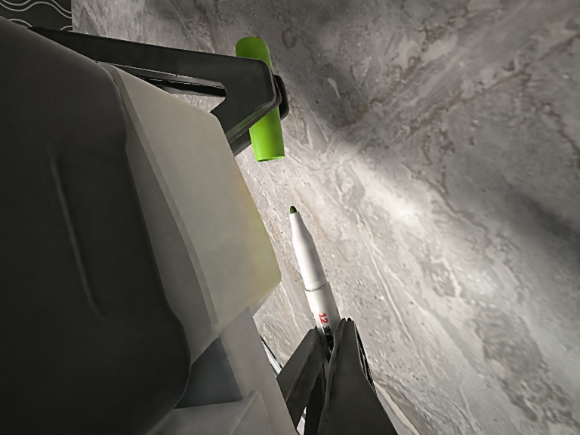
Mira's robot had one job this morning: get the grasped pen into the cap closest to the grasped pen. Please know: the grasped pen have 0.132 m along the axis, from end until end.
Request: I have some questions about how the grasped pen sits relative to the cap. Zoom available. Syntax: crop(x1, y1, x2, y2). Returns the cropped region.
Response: crop(200, 130, 370, 300)
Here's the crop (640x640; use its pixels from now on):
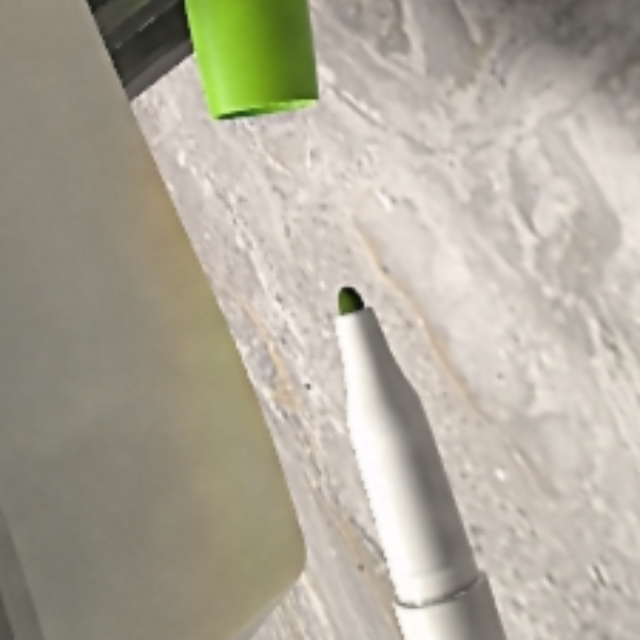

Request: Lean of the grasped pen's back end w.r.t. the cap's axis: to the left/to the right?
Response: right

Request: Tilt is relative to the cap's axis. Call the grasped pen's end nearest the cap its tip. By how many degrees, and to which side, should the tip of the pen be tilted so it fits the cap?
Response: 8° to the right
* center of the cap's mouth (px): (265, 110)
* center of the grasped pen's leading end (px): (344, 286)
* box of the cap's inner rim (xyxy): [218, 101, 312, 119]
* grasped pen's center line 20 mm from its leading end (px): (403, 473)
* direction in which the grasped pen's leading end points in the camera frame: [-0.30, -0.95, -0.08]
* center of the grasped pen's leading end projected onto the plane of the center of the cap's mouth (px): (314, 102)
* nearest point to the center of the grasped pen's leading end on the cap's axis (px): (297, 294)
